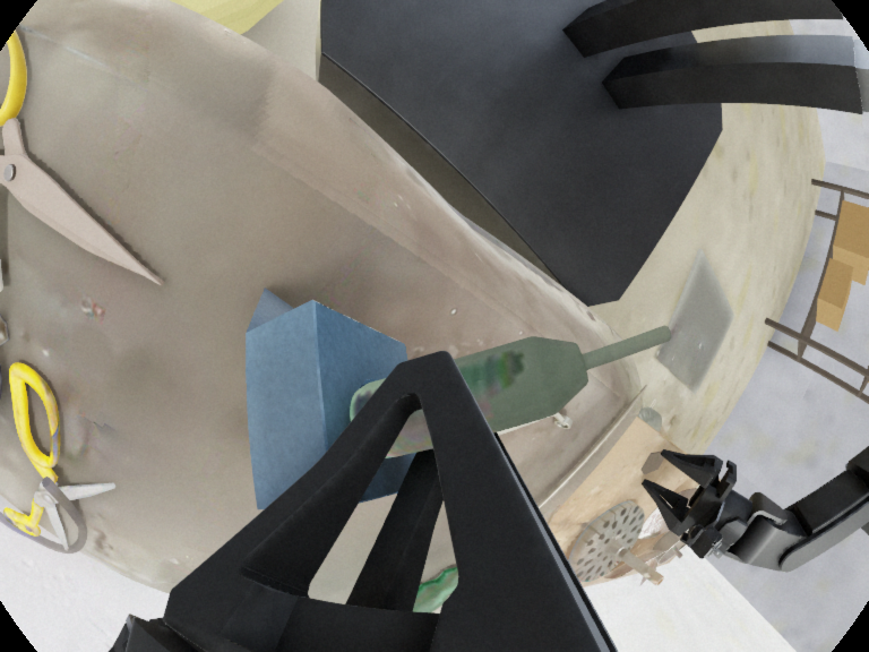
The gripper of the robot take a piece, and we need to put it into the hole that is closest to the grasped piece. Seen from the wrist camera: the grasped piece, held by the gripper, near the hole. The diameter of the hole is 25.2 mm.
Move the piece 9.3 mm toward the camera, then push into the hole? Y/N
No. That move goes the wrong way. Move the piece 9.3 mm away from the camera. Then guide it straight in.
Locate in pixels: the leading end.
(370, 422)
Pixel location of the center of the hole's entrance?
(381, 418)
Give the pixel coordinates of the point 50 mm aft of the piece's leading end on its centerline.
(545, 374)
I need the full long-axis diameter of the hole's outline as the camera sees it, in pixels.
82 px
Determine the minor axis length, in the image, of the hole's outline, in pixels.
43 px
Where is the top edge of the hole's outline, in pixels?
(371, 378)
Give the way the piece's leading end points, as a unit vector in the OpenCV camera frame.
[-0.90, 0.31, 0.30]
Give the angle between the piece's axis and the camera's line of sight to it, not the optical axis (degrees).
58°
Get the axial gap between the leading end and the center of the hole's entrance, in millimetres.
1.7 mm
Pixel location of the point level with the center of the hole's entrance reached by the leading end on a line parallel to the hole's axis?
(365, 423)
